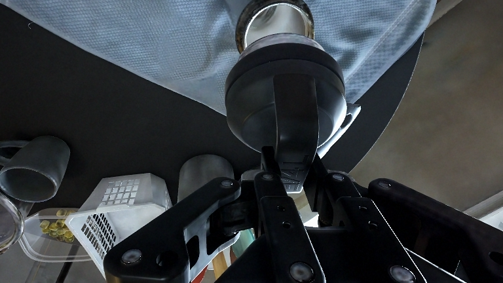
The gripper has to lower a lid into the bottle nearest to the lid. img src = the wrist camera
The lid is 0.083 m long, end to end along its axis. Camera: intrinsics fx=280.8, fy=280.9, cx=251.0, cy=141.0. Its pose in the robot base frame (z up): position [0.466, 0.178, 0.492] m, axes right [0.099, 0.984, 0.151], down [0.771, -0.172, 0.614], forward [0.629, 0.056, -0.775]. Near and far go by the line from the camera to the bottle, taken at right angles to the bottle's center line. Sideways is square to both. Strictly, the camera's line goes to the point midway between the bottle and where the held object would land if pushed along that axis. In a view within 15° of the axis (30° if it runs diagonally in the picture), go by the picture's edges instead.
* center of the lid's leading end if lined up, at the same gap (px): (308, 85)
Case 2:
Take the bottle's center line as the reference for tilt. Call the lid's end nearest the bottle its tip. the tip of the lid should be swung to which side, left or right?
left
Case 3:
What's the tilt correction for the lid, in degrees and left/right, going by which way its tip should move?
16° left
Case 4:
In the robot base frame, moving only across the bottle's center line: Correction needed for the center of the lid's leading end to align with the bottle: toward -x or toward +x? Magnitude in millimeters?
+x, 12.0 mm
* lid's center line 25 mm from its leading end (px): (283, 100)
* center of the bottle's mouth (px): (279, 41)
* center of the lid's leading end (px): (281, 74)
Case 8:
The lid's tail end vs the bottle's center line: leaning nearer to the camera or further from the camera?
further
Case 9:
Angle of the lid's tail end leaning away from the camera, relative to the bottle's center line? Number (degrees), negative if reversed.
9
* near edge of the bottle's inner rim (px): (261, 11)
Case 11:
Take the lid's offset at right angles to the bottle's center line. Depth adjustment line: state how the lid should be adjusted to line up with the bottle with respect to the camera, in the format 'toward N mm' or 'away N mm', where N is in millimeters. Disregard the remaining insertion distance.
away 20.1 mm
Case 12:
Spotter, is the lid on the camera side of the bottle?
Yes
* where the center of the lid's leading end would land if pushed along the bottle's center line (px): (258, 32)
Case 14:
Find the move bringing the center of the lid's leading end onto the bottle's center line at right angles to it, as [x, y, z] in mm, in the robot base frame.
[12.0, 20.5, 0.0]
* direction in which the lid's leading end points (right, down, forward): [0.00, -0.82, 0.58]
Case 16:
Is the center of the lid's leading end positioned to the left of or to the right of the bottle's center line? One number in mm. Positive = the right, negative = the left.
-12.7
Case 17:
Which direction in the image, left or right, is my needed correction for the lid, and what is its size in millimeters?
Right, 12.7 mm
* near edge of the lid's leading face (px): (256, 40)
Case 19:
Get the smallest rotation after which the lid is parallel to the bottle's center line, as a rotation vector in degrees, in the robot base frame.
[-10, -15, 0]
